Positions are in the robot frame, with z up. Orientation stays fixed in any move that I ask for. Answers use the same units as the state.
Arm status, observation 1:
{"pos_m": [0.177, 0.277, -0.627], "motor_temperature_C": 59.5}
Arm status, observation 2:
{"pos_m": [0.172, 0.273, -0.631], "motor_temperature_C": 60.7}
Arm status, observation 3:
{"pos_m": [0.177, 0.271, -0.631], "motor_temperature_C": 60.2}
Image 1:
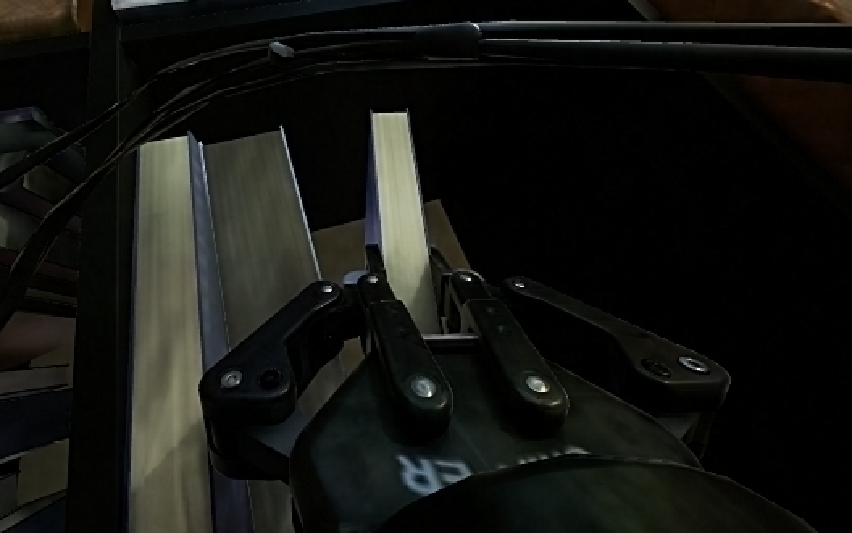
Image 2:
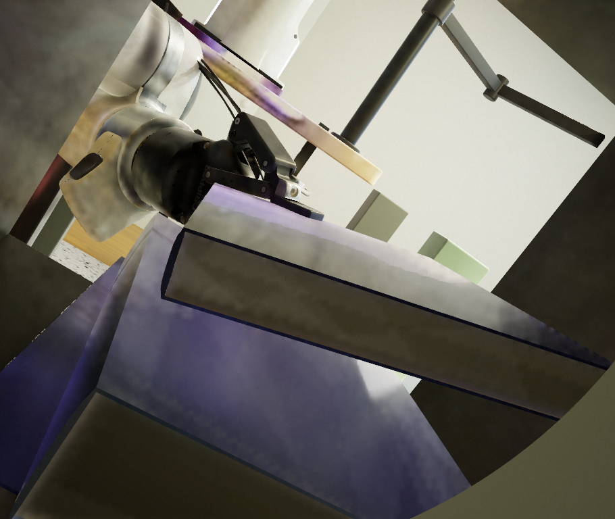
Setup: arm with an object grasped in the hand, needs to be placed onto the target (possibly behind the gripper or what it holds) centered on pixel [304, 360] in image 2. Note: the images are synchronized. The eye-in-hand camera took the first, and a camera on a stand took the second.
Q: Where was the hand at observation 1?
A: [0.177, 0.277, -0.627]
